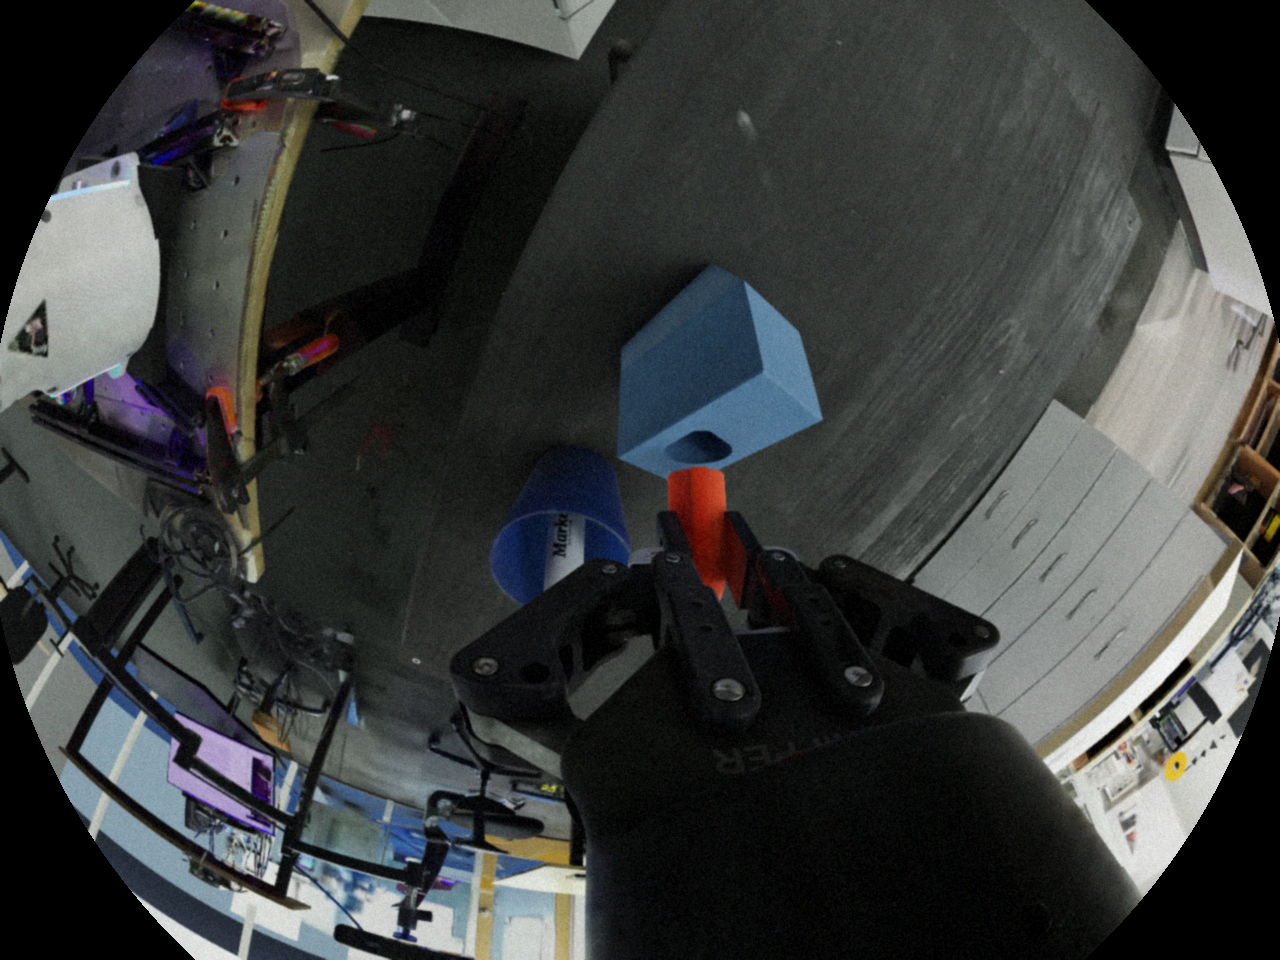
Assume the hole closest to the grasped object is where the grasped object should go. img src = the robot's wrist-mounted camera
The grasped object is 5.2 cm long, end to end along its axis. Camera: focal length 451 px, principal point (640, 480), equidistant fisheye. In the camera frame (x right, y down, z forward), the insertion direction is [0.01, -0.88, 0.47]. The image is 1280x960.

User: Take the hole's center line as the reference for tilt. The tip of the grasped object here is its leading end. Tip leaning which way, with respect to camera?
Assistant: Toward the camera.

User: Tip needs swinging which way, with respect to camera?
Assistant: Away from the camera.

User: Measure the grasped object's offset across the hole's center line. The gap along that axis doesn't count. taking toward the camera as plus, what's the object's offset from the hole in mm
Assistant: -4 mm

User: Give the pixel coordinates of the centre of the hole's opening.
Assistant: (698, 450)

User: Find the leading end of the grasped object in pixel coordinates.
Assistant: (695, 474)

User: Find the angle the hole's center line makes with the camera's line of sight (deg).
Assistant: 59

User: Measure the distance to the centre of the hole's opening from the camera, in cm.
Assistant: 18.2 cm

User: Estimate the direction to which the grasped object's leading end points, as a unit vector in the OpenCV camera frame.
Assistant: [-0.01, -0.93, 0.36]

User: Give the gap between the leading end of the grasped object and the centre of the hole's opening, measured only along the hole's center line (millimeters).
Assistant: 9

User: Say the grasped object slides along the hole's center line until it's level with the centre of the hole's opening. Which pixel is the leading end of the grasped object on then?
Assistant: (694, 455)

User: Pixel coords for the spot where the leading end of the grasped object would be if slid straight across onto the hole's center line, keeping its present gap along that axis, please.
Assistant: (699, 469)
